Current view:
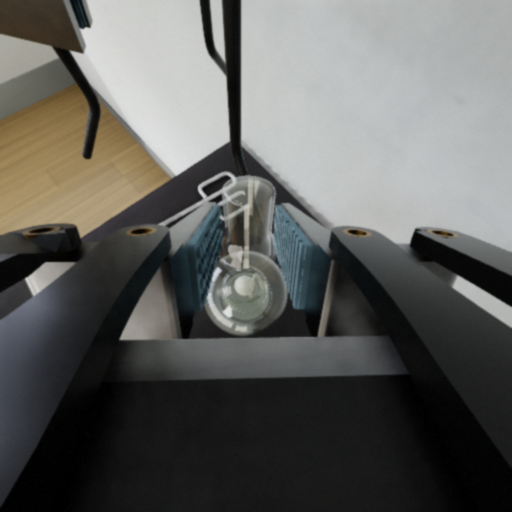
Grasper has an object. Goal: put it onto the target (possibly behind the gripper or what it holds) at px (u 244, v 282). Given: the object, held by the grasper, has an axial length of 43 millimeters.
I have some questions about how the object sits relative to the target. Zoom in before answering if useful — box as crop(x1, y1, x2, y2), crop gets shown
crop(200, 200, 310, 310)
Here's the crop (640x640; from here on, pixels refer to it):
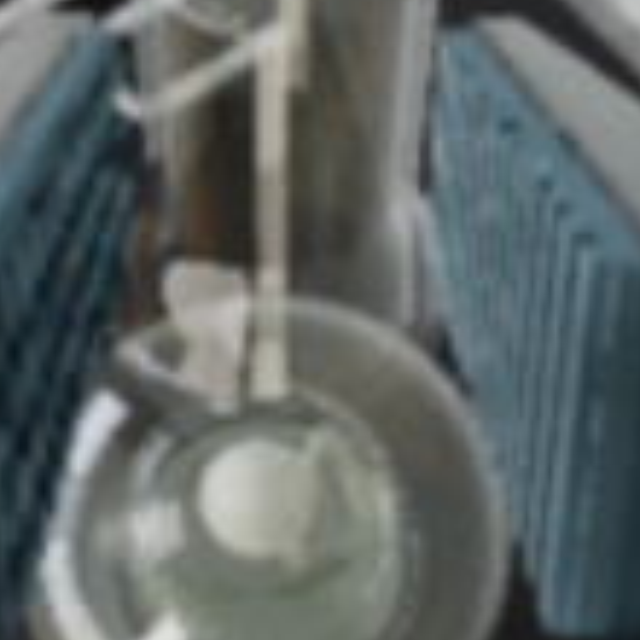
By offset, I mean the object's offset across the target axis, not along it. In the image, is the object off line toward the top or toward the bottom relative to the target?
Toward the top
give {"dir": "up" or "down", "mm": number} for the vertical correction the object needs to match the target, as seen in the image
{"dir": "down", "mm": 9.8}
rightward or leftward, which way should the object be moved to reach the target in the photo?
leftward
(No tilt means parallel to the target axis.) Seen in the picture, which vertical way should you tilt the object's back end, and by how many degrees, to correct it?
Down, 26°
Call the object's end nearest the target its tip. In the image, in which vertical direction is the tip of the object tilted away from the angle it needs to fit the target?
Down
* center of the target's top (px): (257, 478)
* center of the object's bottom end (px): (280, 290)
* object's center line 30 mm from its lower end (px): (282, 40)
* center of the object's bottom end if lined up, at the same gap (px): (245, 385)
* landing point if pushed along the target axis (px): (281, 410)
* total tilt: 26°
